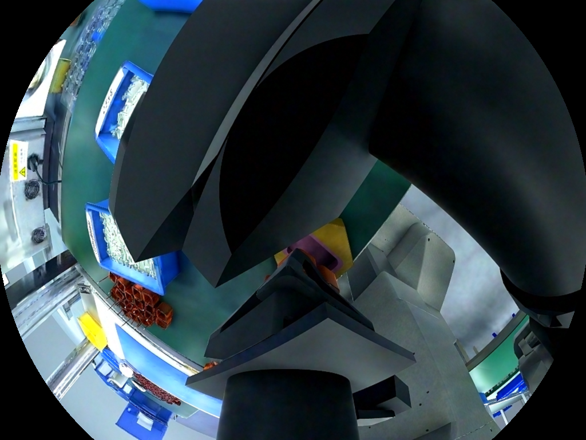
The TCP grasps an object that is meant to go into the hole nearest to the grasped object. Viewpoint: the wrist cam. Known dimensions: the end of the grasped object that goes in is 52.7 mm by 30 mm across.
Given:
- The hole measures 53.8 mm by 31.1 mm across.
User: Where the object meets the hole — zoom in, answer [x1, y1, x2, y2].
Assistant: [250, 210, 380, 340]
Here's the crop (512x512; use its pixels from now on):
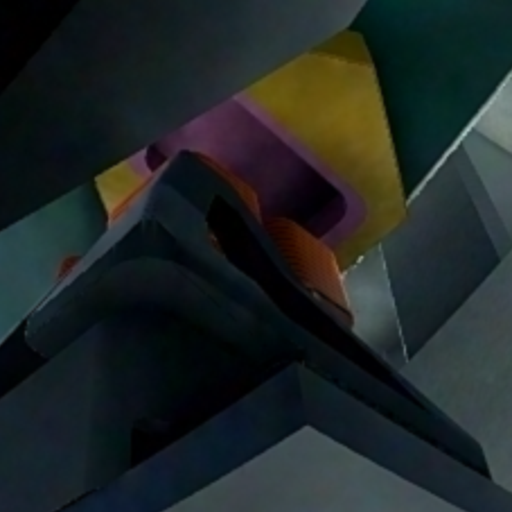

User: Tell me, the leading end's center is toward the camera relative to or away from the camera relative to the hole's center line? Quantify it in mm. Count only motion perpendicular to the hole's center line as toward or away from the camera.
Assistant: toward, 2.1 mm

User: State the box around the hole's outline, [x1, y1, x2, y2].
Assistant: [134, 79, 357, 274]

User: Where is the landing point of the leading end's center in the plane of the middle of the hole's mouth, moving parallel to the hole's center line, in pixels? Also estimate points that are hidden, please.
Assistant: (229, 175)

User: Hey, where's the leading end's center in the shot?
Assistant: (225, 242)

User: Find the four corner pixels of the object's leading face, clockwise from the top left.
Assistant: (96, 222), (188, 139), (344, 258), (254, 326)

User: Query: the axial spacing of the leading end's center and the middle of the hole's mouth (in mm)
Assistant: 32.7 mm

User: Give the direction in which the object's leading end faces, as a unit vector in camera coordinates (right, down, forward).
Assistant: [-0.05, -0.44, 0.90]

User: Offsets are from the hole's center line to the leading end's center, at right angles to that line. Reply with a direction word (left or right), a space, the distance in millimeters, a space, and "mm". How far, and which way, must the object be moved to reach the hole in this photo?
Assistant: right 5.0 mm

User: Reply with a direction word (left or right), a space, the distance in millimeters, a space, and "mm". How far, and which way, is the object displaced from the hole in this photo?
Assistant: left 5.0 mm

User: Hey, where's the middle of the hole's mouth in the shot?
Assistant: (247, 183)

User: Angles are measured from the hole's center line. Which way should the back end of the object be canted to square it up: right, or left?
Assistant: It should be canted left.

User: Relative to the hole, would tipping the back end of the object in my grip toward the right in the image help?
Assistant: No

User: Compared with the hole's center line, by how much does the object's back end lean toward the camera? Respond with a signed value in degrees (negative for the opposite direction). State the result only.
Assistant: -7
